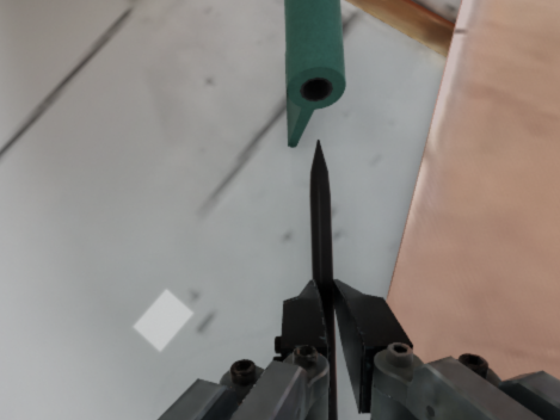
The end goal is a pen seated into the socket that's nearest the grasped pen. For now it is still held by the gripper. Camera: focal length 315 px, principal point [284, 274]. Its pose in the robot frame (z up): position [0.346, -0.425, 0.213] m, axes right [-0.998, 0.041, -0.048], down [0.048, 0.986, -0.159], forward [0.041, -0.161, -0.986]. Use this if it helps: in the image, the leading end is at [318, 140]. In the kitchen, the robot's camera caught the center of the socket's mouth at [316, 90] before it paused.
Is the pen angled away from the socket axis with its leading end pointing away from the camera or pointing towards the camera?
Towards

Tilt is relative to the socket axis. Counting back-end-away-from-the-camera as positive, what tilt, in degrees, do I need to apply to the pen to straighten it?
-9 degrees

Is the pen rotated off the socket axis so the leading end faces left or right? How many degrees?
1° right

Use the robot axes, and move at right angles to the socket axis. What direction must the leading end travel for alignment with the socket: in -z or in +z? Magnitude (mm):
1.8 mm +z

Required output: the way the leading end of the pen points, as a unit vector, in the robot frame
[-0.02, -0.99, 0.15]

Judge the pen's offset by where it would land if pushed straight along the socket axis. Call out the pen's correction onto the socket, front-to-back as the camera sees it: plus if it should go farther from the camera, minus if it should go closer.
-1.7 mm

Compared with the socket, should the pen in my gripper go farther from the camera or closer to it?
It should go closer to the camera.

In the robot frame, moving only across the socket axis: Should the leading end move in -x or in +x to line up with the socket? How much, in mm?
0.1 mm -x

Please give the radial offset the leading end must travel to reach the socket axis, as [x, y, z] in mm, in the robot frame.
[-0.1, 0.0, 1.8]

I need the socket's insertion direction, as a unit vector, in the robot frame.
[-0.01, -1.00, 0.00]

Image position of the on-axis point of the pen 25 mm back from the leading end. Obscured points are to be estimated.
[320, 198]

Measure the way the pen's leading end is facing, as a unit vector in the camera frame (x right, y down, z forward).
[-0.03, -1.00, 0.01]

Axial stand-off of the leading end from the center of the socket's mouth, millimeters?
22.6 mm

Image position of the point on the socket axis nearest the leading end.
[318, 137]

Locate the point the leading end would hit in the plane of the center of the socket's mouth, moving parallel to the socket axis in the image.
[316, 93]
